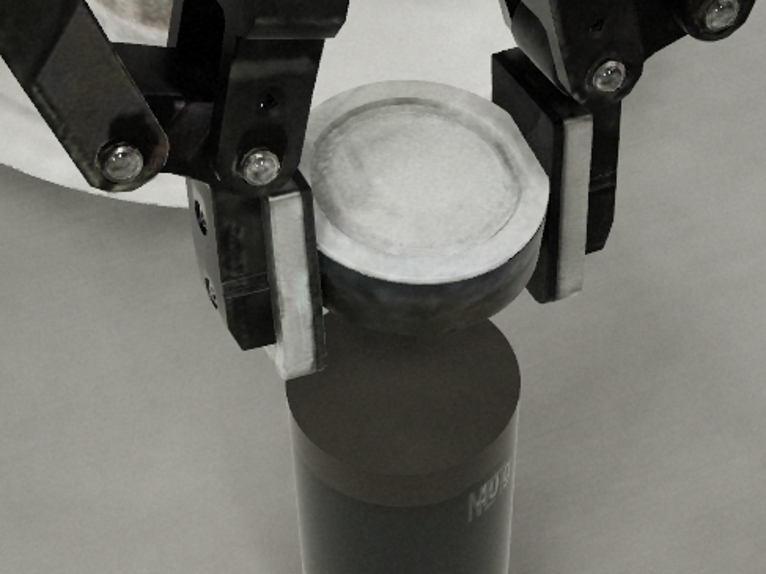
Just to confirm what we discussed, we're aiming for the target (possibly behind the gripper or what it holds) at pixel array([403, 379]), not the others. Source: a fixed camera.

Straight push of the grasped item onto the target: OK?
Not yet. Swing the grasped item's top 4.1° to the left, pivoting on its leading end. Shift the grasped item 1.2 mm to the left and 1.1 mm away from the viewer. Then guide it straight on.
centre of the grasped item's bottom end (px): (409, 232)
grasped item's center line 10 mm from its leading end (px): (414, 187)
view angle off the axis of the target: 38.1°
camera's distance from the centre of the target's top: 31.5 cm
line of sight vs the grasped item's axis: 41.4°
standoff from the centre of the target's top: 38.1 mm
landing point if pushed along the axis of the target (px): (410, 384)
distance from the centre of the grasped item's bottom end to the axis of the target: 1.6 mm
